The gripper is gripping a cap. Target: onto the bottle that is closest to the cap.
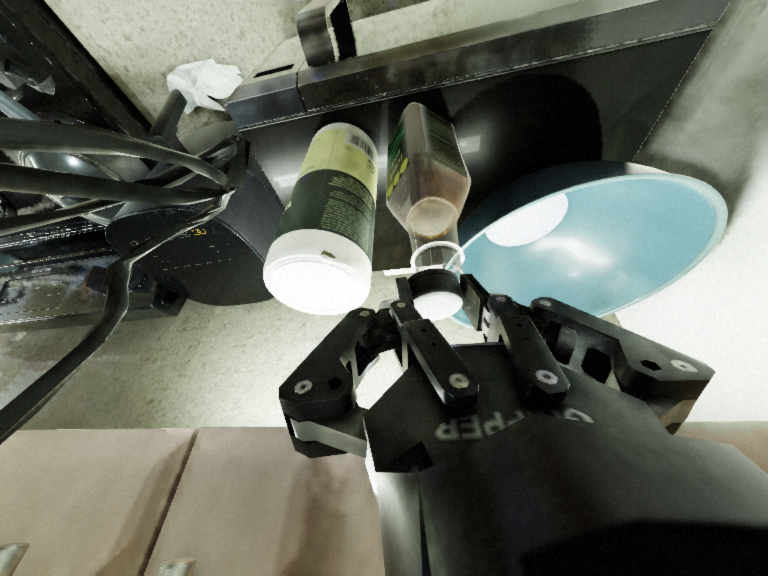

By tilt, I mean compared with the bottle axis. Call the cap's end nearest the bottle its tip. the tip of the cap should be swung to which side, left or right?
right
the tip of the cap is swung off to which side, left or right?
left
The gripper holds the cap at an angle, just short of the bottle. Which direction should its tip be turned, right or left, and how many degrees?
Right, 4 degrees
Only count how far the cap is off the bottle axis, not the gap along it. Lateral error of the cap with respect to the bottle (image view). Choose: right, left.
Left
